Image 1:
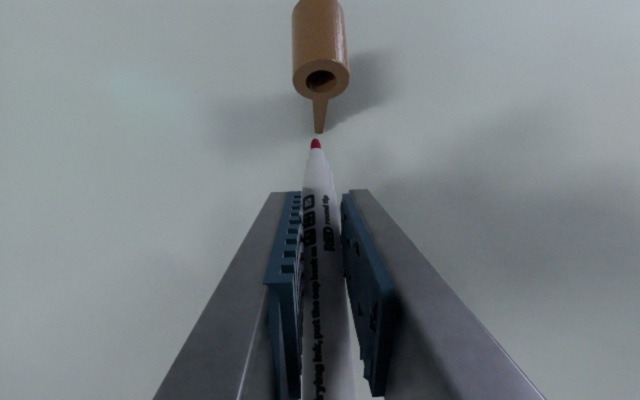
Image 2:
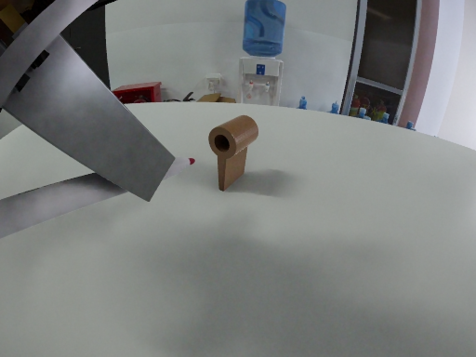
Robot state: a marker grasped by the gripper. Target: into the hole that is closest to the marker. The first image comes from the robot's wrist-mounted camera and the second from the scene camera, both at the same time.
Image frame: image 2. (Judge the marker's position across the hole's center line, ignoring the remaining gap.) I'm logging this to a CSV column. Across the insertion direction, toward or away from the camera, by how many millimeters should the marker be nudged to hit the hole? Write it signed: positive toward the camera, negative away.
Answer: 4.6

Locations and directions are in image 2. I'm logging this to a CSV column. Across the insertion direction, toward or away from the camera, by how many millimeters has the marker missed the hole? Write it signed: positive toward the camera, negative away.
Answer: -4.6

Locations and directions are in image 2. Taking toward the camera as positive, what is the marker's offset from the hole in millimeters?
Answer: -4.6 mm

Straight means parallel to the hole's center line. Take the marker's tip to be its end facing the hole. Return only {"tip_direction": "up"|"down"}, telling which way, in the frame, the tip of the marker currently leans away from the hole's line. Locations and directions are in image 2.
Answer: {"tip_direction": "down"}

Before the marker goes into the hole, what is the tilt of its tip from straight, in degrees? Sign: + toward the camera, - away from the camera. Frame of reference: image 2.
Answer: -11°

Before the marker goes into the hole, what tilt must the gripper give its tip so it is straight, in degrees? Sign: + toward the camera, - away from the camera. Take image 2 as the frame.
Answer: +11°

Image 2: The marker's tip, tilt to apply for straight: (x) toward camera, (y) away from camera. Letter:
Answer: x
